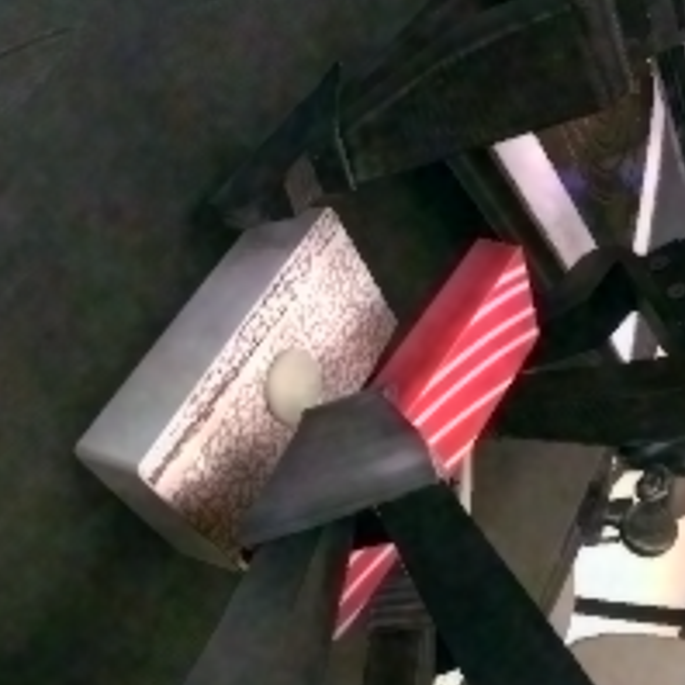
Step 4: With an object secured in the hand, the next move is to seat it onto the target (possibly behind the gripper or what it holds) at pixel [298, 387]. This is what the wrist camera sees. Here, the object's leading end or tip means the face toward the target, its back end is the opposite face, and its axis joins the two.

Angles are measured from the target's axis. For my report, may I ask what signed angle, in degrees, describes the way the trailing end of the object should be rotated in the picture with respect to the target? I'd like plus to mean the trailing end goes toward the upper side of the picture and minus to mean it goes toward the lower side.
+12°
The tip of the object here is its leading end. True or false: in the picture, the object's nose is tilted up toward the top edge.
True
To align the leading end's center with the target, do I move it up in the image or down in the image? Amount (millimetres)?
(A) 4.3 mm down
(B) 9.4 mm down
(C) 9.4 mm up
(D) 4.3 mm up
D
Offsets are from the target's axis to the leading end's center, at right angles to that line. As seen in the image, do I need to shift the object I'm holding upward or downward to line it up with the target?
upward
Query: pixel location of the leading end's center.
[393, 421]
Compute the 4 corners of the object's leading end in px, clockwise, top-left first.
[478, 235], [500, 323], [294, 620], [236, 552]
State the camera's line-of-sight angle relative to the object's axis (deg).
60
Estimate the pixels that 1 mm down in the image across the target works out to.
5.1
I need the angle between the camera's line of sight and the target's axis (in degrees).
49
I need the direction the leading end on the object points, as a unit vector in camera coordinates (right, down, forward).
[-0.81, -0.10, 0.58]
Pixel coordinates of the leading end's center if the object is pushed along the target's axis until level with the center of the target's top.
[300, 409]
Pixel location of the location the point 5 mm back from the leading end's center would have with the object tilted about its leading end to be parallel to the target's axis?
[416, 423]
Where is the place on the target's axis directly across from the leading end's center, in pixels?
[391, 397]
